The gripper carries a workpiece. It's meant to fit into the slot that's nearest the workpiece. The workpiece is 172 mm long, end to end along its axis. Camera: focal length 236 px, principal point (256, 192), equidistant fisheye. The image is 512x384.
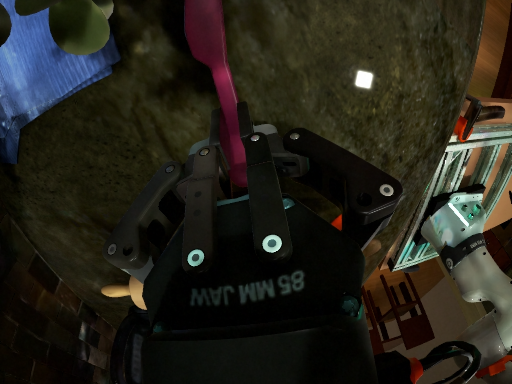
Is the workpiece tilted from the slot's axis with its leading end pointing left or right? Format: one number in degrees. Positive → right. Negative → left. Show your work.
Leading end at (247, 186)
50 mm back along its center line: (233, 130)
If it were straight, that would be at (234, 129)
The difference has a component of 1.0 px left
At about 1.49 px/mm, that's 1.0 / 1.49 = 0.7 mm
Its back end leans asin(0.7 / 50) = 1° that way, so its leading end points right
Answer: 1

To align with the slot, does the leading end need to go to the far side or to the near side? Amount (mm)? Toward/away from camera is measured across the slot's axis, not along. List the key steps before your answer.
Leading end at (247, 186), slot at (236, 196)
Gap along the axis ≈ 3.6 mm
Pushed straight in, it lands at (247, 189)
Its miss has a component of 3.2 px to the far side
Scale that way ≈ 0.8 px/mm
Offset = 3.2 / 0.8 = 4.0 mm
Answer: 4.0 mm to the near side

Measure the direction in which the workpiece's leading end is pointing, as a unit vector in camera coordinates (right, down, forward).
[0.16, 0.74, 0.65]
